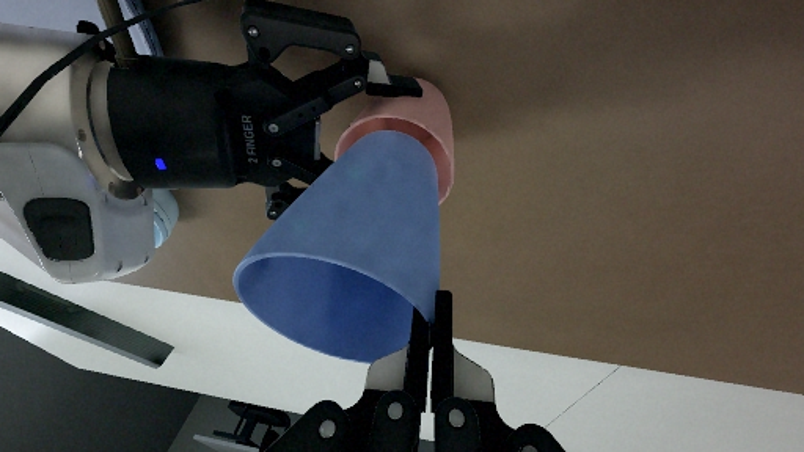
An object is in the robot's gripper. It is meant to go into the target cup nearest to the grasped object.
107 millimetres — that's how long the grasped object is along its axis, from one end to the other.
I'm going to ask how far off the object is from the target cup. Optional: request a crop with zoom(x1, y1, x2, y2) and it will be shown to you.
zoom(220, 10, 580, 370)
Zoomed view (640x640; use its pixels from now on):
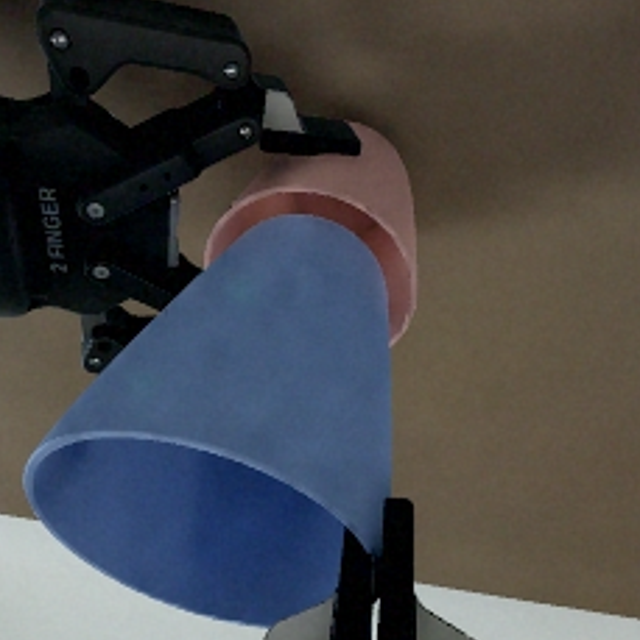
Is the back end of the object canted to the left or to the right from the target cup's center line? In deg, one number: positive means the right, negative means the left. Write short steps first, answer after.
Leading end at (308, 283)
50 mm back along its center line: (270, 378)
If it were straight, that would be at (276, 376)
The difference has a component of 4.6 px to the left
At about 3.4 px/mm, that's 4.6 / 3.4 = 1.4 mm
Its back end leans asin(1.4 / 50) = 2° that way, so its leading end points to the right
So: -2
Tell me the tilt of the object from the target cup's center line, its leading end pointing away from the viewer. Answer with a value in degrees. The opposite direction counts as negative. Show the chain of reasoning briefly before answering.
If it were straight, the object would be seen about 35° from end-on
It's seen about 37° from end-on
Its back end leans 37 - 35 = 2° away from the viewer, so its leading end points toward the viewer
So: -2
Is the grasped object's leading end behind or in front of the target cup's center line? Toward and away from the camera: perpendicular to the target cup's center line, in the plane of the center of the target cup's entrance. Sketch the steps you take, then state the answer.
Leading end at (308, 283), target cup at (308, 290)
Gap along the axis ≈ 2.1 mm
Pushed straight in, it lands at (309, 279)
Its miss has a component of 10.4 px toward the viewer
Scale that way ≈ 2.26 px/mm
Offset = 10.4 / 2.26 = 4.6 mm
So: In front
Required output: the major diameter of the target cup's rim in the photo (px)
205
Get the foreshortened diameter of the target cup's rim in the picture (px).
168
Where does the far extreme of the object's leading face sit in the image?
(290, 336)
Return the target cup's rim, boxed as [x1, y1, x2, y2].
[209, 192, 410, 366]
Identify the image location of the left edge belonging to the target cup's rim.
(210, 255)
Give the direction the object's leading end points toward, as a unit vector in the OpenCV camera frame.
[0.21, -0.70, 0.69]
